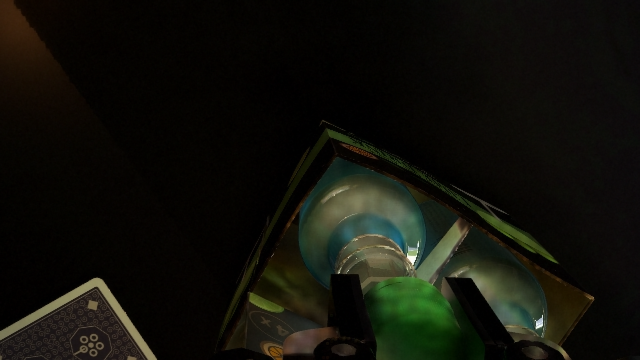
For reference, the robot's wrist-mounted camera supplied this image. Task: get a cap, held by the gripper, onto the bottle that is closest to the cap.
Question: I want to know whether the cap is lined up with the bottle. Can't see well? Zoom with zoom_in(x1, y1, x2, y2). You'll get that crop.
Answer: zoom_in(330, 180, 510, 360)
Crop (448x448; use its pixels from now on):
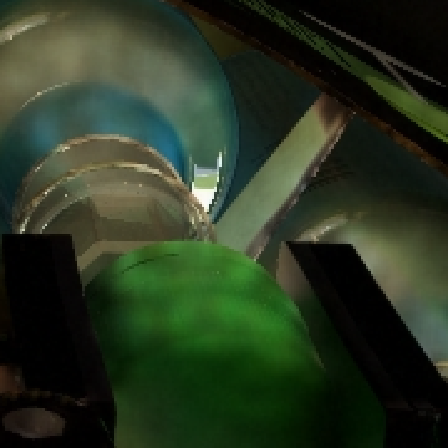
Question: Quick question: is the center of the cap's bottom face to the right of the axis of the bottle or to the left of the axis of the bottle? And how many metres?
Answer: Right, 0.0042 m
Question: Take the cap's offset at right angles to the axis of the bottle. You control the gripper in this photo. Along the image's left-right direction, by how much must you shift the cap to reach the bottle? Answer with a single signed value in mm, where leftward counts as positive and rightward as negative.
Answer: +4.2 mm
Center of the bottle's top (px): (129, 323)
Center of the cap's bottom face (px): (178, 348)
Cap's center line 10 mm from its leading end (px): (195, 399)
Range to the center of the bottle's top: 18.0 cm
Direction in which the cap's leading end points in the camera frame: [-0.04, -0.29, 0.96]
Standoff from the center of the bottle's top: 0.0097 m
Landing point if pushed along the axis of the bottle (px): (165, 310)
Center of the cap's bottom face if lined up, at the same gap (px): (140, 362)
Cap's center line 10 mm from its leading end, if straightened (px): (192, 391)
